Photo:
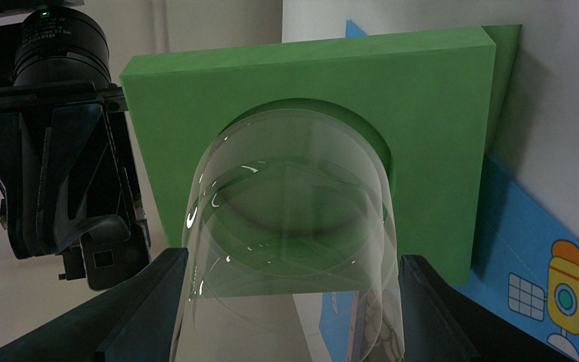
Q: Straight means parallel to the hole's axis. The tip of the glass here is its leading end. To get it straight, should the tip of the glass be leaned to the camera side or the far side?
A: Lean it 7.0° to the camera side.
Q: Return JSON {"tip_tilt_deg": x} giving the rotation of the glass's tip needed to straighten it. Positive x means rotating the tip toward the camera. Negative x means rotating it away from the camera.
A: {"tip_tilt_deg": 7.0}
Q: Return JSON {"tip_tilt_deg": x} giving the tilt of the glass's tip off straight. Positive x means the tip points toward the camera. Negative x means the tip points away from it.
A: {"tip_tilt_deg": -7.0}
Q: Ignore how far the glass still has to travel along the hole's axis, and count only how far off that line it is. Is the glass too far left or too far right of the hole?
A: left
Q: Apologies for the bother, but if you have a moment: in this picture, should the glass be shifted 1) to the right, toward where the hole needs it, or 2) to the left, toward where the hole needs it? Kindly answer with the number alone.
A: 1
